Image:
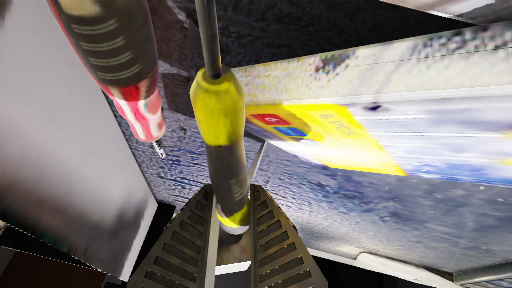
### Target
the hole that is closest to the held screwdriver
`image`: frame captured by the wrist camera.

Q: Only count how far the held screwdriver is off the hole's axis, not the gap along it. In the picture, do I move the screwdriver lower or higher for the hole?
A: Move it lower in the picture.
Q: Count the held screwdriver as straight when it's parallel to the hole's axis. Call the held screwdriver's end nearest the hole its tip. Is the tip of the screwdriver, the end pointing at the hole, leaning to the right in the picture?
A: Yes
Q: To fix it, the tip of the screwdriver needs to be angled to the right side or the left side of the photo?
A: It needs to be angled to the left side.
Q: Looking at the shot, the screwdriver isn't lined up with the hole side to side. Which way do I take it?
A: Left
